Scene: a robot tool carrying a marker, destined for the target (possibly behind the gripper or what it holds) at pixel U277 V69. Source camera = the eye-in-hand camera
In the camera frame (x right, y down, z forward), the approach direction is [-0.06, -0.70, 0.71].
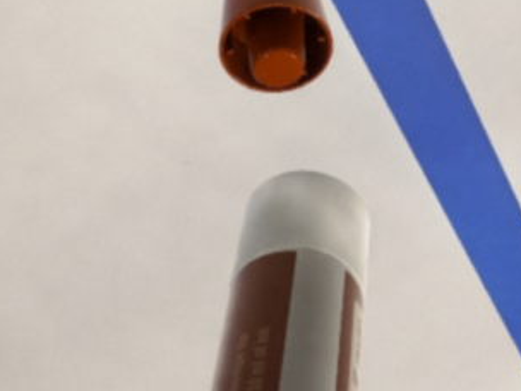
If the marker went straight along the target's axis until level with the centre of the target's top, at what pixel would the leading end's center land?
(290, 59)
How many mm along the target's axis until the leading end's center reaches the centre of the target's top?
35.6 mm
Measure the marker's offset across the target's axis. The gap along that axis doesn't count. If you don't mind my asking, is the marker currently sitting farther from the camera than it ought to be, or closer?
closer
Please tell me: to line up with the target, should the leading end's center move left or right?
left
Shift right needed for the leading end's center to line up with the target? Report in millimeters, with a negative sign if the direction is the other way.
-2.3
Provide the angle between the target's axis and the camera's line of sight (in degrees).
40 deg
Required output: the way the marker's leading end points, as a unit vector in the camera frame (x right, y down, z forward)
[0.09, -0.58, 0.81]
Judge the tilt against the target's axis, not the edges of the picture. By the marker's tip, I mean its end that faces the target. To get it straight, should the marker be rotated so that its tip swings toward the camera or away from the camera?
Toward the camera
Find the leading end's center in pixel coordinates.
(306, 220)
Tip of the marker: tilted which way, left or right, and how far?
8° to the right
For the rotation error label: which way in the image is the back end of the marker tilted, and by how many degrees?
Left, 8°
